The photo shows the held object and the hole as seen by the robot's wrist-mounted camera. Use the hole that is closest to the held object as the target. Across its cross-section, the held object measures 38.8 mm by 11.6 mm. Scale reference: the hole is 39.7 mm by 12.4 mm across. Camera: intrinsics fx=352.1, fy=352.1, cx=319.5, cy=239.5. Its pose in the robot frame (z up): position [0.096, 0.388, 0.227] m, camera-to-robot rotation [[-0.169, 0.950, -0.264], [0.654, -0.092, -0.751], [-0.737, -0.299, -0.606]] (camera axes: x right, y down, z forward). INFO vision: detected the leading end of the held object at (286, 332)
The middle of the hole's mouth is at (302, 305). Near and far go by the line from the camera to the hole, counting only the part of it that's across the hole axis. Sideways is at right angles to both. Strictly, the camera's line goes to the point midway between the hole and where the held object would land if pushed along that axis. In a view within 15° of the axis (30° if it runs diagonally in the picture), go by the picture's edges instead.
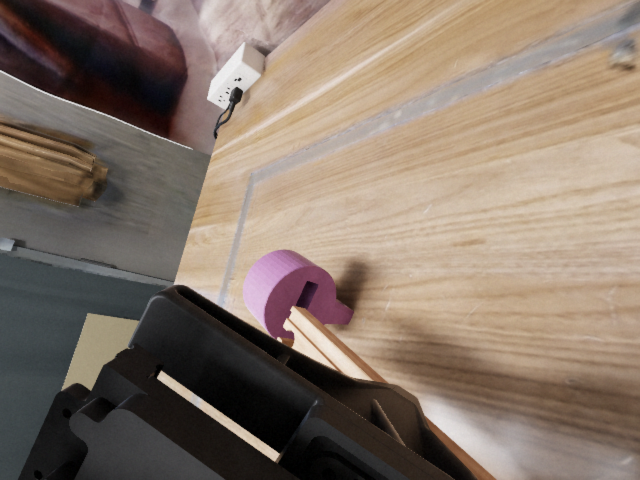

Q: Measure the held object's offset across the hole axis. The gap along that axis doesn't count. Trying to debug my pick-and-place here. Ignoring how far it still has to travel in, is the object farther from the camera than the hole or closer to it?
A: Closer

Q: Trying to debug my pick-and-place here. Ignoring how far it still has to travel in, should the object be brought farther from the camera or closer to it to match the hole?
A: Farther

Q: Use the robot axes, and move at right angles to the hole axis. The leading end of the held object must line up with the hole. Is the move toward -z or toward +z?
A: -z

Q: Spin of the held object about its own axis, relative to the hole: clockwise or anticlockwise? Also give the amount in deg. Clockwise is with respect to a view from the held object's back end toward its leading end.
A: Anticlockwise, 1 degree

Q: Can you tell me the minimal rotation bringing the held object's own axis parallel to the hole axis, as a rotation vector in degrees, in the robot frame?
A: [1, 0, 1]

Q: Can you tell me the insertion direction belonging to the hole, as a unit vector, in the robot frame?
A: [-0.39, -0.92, 0.00]
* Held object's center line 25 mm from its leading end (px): (305, 352)
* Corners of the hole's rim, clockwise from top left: (307, 280), (319, 284), (297, 329), (285, 327)
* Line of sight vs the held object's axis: 43 degrees
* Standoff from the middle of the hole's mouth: 24.8 mm
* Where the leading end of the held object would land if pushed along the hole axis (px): (271, 315)
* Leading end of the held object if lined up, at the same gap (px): (319, 320)
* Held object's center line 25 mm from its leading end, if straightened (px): (305, 351)
